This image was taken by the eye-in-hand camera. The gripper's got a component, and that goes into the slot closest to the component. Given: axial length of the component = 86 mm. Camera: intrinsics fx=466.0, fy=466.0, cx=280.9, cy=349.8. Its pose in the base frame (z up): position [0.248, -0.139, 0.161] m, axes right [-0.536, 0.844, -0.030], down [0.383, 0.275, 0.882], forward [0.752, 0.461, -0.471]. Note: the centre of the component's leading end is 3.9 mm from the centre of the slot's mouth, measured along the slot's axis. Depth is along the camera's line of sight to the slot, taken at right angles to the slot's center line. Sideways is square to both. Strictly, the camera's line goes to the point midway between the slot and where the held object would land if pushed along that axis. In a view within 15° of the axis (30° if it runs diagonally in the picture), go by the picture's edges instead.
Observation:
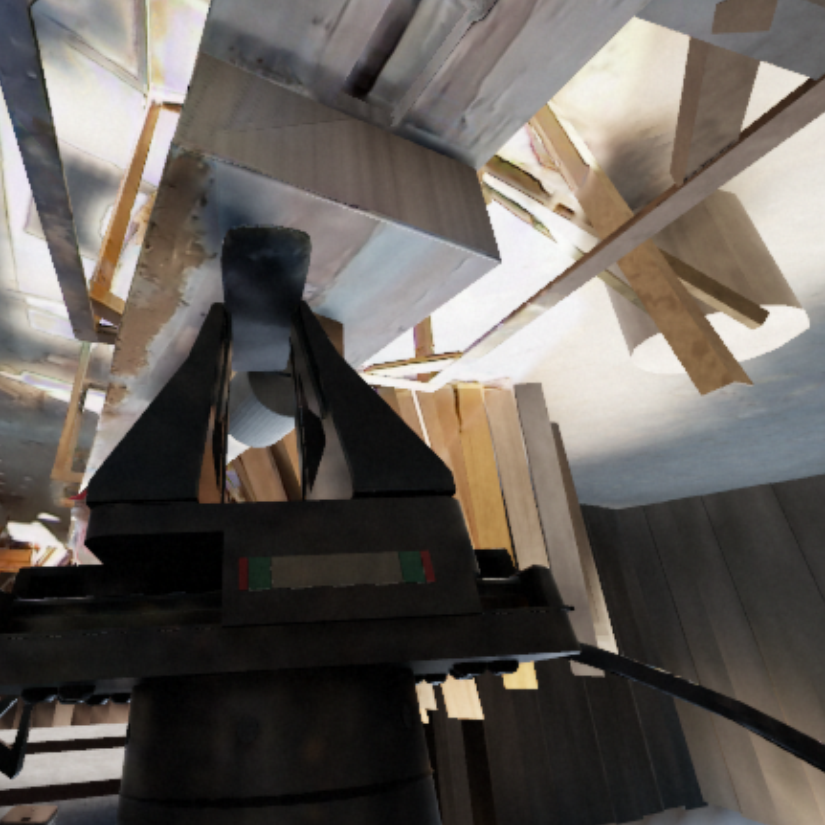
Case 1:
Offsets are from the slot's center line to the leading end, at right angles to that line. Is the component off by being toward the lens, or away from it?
Toward the lens, 10.7 mm.
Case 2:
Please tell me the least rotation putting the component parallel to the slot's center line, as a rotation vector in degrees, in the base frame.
[0, 0, -17]
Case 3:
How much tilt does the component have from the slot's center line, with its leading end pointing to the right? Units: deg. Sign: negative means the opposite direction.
14
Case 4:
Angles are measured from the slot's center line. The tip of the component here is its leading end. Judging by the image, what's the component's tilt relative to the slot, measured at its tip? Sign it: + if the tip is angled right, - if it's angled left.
14°
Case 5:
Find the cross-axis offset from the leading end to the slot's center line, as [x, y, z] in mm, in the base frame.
[-3.0, 14.9, -2.5]
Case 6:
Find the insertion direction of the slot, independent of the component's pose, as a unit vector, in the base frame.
[0.98, 0.20, 0.00]
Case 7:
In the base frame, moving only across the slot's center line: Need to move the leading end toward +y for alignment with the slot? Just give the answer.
Yes
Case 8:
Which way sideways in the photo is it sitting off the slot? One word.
left
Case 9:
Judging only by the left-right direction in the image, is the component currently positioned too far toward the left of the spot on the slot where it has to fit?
Yes
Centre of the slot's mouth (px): (289, 375)
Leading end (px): (258, 370)
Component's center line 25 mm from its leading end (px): (260, 341)
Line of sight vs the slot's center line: 32°
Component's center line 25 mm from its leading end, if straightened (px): (280, 343)
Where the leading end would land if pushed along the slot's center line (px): (255, 374)
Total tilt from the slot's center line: 17°
